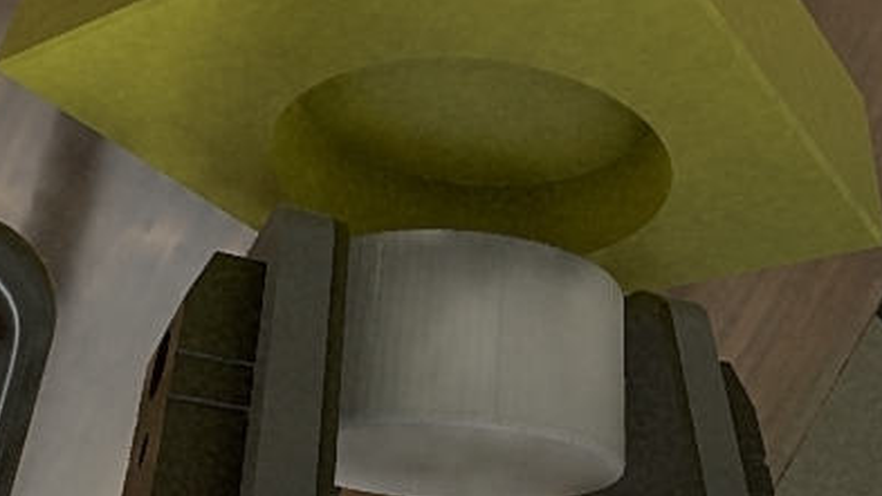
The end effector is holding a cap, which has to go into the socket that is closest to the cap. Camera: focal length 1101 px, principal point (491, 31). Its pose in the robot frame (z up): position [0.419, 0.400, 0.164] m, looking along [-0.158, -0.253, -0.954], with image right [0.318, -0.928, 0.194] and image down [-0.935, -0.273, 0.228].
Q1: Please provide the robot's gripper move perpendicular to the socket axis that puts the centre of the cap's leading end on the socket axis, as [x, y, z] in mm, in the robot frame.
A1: [9.3, 3.9, 8.2]
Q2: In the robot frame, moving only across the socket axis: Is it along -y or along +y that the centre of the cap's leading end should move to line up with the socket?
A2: +y
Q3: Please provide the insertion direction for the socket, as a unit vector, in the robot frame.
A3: [0.66, 0.00, -0.75]
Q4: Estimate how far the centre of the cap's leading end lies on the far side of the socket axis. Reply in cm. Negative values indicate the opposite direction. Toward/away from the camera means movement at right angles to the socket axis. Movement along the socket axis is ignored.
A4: +1.31
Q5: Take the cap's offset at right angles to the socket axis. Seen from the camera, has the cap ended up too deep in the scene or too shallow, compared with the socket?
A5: Too deep
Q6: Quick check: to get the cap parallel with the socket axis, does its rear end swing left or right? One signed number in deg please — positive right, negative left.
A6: -1
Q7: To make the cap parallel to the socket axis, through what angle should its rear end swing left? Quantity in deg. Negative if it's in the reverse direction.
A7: +1
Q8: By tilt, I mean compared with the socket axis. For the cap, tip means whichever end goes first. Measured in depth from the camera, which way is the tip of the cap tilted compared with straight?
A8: Toward the camera
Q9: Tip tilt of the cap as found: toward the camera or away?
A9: As found, the tip is tilted 4° toward the camera.
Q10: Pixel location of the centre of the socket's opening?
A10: (469, 176)
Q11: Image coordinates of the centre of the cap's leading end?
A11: (457, 294)
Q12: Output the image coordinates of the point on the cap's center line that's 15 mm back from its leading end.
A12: (448, 433)
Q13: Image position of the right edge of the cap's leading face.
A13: (621, 305)
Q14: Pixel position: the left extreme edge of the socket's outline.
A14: (269, 158)
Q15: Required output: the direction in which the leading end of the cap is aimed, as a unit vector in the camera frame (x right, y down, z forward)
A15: [0.05, -0.84, 0.55]
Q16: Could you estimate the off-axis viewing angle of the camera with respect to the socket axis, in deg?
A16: 60 degrees
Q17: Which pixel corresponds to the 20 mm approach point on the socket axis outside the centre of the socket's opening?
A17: (453, 359)
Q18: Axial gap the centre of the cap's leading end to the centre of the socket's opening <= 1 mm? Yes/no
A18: No
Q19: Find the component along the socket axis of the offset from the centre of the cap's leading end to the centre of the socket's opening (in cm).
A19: 0.75 cm
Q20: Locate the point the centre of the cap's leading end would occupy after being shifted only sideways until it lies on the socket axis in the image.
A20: (463, 240)
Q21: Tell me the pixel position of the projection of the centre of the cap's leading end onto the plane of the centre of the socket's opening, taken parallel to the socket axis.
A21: (463, 233)
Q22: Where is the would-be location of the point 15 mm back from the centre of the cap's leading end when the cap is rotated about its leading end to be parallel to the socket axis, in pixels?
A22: (445, 429)
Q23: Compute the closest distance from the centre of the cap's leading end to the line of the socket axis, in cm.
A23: 1.31 cm
